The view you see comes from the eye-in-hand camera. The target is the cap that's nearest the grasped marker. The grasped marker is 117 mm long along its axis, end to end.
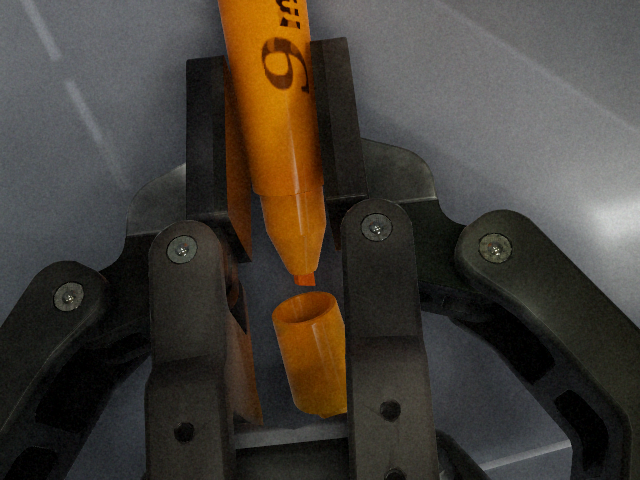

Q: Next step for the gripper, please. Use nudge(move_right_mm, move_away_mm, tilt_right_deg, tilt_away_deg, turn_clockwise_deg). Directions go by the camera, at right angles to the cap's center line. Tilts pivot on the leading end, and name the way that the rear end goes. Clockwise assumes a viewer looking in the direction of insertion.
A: nudge(-2.3, -1.5, -7, 1, 0)

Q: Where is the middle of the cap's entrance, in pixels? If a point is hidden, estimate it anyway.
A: [303, 307]

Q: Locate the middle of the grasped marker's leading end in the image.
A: [307, 287]

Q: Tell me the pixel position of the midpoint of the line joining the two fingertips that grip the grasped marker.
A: [275, 80]

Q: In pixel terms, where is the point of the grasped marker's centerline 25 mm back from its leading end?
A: [292, 188]

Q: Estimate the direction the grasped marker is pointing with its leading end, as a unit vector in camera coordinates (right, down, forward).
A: [0.13, 0.92, 0.37]

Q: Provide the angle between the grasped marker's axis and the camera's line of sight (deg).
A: 64

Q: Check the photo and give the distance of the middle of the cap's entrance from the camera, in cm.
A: 15.0 cm

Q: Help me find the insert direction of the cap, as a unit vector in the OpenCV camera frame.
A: [0.25, 0.90, 0.37]

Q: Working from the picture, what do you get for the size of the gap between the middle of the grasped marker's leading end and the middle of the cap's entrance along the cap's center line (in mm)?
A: 4.1

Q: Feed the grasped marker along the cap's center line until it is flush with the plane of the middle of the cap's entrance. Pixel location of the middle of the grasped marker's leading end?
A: [311, 302]

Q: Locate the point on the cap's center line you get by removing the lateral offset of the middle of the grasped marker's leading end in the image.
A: [299, 292]

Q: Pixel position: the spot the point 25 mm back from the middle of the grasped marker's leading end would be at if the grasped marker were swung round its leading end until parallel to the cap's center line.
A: [279, 190]
